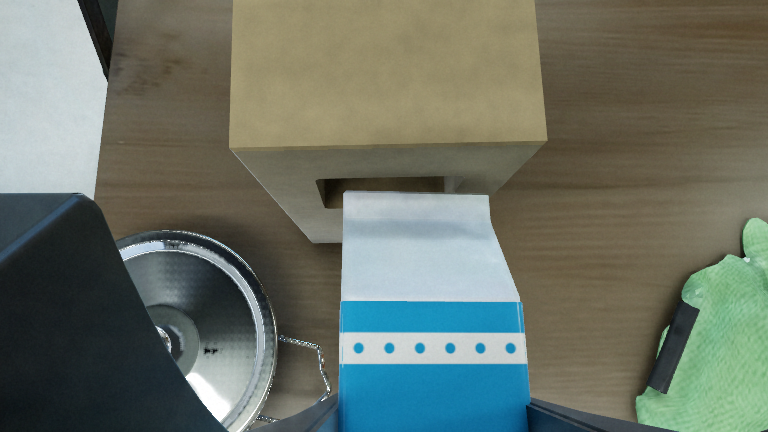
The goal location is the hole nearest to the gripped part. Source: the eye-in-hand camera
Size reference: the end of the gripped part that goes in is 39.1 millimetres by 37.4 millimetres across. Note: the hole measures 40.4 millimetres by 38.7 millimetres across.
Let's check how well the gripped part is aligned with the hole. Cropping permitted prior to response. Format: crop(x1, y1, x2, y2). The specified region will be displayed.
crop(220, 2, 650, 432)
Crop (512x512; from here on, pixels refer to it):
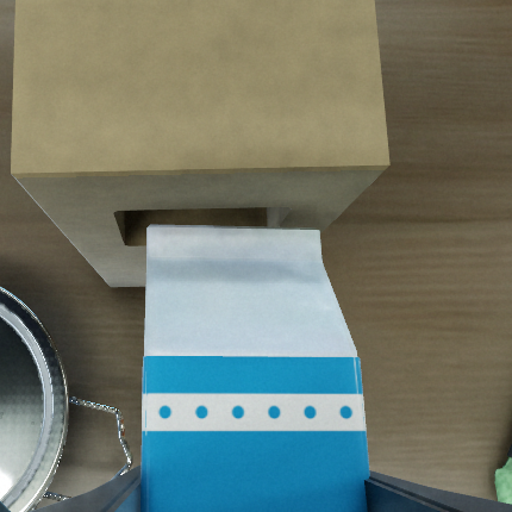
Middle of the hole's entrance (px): [198, 228]
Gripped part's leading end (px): [233, 226]
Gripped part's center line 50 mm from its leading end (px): [240, 466]
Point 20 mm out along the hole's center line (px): [201, 308]
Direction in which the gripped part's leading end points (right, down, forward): [-0.01, -0.96, 0.26]
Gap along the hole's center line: 4 mm
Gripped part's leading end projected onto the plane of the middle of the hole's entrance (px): [232, 209]
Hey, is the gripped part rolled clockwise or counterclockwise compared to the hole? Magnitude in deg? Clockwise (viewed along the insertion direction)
Clockwise, 3°
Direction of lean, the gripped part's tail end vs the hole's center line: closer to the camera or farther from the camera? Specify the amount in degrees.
Closer, 5°
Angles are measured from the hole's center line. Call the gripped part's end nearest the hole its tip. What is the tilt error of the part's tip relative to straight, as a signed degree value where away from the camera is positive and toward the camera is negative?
+5°
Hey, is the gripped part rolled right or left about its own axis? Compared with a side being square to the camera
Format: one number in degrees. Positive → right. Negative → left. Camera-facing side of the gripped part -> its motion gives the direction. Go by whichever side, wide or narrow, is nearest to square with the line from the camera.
8
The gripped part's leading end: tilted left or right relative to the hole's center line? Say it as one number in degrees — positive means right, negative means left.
1
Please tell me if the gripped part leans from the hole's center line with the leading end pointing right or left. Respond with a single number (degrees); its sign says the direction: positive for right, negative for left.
1
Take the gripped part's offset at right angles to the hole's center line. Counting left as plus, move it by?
8 mm
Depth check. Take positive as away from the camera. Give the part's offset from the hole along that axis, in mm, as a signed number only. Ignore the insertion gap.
-18
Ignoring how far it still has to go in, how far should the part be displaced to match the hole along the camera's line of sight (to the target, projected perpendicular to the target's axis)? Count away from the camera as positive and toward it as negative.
+18 mm
